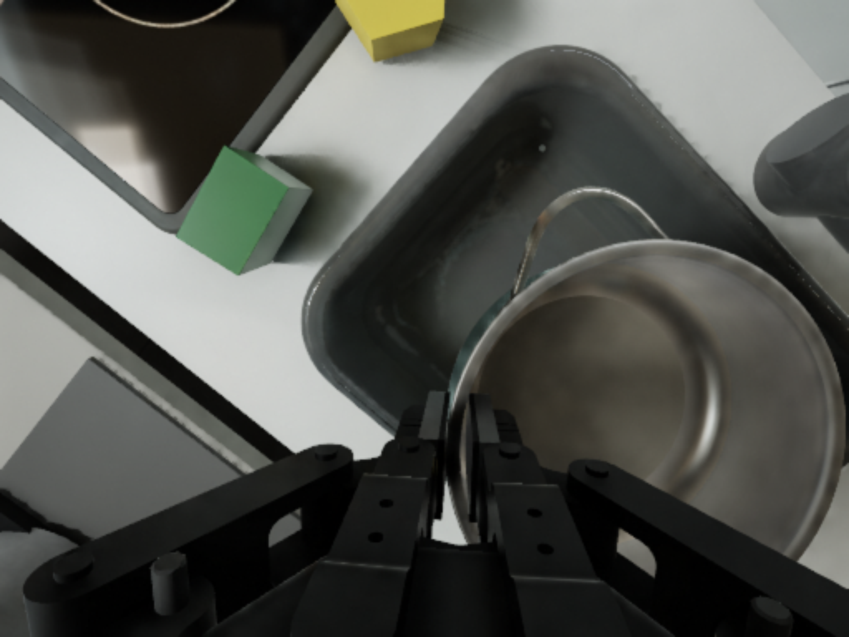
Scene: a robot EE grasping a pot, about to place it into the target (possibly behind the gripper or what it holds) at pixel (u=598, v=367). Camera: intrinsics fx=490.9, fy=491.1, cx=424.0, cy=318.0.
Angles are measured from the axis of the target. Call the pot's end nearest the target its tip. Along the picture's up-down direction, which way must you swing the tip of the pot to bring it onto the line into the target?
Upward
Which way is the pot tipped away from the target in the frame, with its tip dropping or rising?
dropping
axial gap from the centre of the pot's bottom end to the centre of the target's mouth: 25 mm
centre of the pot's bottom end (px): [581, 401]
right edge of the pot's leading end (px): [700, 399]
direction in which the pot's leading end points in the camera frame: [-0.07, -0.09, 0.99]
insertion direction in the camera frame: [0.01, -0.23, 0.97]
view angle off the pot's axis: 26°
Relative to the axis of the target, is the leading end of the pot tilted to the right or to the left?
left
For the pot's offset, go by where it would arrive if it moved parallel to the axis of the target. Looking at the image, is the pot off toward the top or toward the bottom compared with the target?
It's off toward the bottom of the image.
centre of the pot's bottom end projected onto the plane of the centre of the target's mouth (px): [565, 379]
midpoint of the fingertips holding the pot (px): [458, 430]
